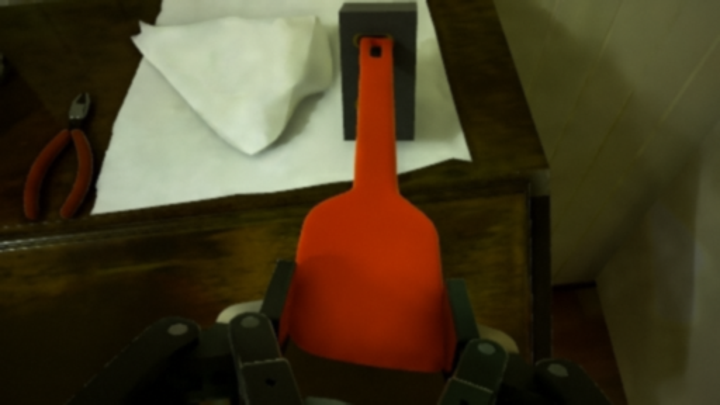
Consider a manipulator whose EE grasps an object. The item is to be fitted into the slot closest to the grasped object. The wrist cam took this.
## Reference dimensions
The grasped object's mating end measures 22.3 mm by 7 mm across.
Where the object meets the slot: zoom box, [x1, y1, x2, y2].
[290, 0, 440, 150]
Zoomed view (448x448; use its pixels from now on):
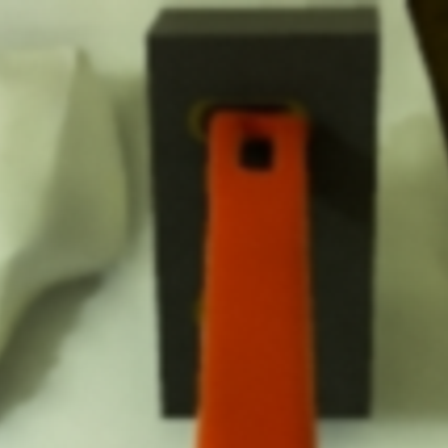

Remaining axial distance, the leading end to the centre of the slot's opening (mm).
Can't tell exactly when looking along the axis: roughly 0 to 39 mm. A side view would help.

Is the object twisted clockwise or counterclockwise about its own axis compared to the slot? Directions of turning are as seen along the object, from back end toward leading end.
Clockwise

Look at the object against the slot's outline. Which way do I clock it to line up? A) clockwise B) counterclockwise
B

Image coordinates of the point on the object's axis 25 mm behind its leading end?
(258,170)

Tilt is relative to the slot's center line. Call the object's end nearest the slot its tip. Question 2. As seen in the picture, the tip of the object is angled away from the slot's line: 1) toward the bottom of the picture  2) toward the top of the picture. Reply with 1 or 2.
2

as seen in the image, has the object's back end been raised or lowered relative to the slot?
it's been lowered.

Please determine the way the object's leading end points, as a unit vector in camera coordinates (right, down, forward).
[0.03, -0.63, 0.77]

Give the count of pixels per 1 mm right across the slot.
4.3

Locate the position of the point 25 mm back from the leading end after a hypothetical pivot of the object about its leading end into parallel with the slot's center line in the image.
(253,150)

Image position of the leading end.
(259,123)

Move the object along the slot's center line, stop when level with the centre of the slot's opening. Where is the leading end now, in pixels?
(260,119)

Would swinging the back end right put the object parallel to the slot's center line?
No

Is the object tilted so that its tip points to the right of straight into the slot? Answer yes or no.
no

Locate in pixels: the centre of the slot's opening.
(248,121)
